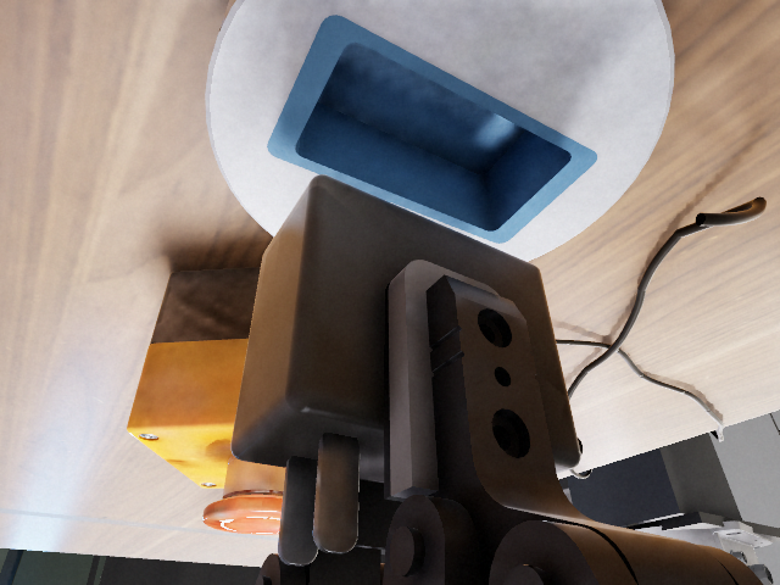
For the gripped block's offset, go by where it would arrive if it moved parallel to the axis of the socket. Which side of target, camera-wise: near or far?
Far.
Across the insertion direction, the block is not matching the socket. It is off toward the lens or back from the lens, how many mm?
Back from the lens, 11 mm.
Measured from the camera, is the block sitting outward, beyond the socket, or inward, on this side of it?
Outward
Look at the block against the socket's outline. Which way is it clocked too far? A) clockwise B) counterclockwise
A
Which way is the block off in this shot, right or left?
It's off to the left.
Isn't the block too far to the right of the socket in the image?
No
